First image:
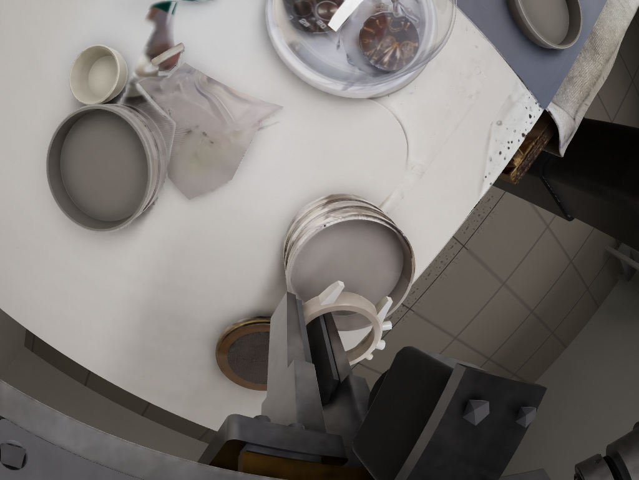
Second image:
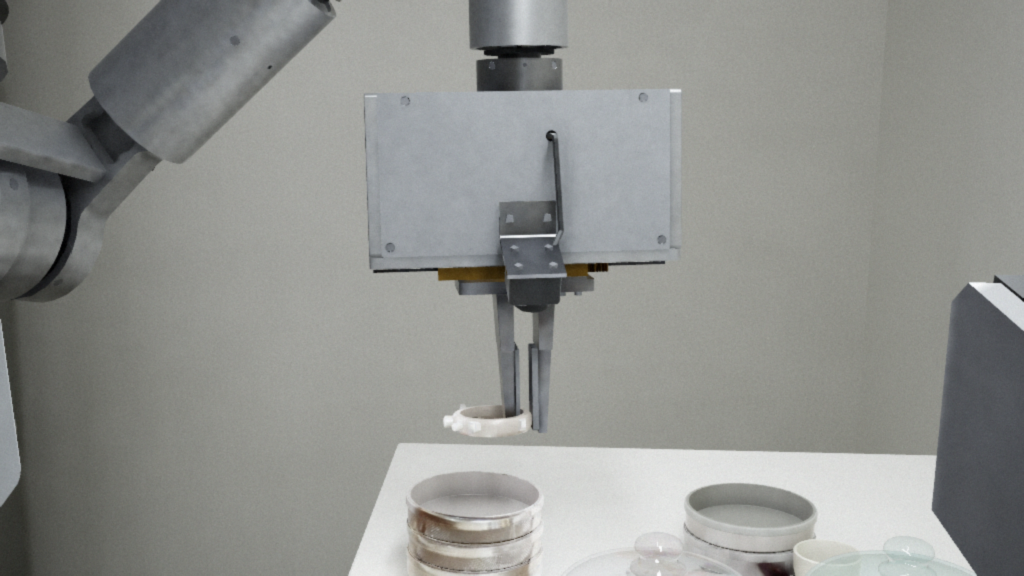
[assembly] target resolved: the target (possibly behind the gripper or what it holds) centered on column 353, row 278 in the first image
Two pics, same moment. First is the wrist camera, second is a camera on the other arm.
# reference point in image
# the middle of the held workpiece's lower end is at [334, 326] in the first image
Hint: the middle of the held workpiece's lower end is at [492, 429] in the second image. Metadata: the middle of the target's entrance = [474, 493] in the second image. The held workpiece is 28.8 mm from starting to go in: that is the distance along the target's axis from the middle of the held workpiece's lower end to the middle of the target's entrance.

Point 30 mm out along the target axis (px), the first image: [368, 311]
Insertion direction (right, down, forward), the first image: [-0.13, -0.38, 0.92]
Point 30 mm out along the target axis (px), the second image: [475, 435]
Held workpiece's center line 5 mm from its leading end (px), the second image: [492, 419]
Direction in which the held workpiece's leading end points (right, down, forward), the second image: [0.02, 0.99, 0.10]
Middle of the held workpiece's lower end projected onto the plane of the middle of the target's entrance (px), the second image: [491, 483]
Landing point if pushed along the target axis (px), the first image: [324, 292]
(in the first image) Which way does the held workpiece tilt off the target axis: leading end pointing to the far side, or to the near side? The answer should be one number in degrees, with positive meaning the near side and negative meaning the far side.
4
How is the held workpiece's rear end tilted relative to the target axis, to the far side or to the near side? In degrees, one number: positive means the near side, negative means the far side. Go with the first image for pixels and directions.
-4
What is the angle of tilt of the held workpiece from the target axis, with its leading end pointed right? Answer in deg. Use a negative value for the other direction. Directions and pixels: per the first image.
2
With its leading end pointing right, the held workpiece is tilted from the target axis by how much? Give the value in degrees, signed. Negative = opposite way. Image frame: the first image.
2
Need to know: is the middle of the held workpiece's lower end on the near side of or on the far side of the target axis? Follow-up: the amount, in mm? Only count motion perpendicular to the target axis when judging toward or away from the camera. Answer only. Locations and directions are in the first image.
Far side, 2 mm
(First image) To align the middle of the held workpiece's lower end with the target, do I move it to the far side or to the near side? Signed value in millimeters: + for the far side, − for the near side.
-2
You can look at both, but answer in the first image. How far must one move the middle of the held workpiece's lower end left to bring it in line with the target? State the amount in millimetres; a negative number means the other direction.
-16
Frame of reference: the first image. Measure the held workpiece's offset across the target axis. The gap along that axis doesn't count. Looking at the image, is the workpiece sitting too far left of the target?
Yes
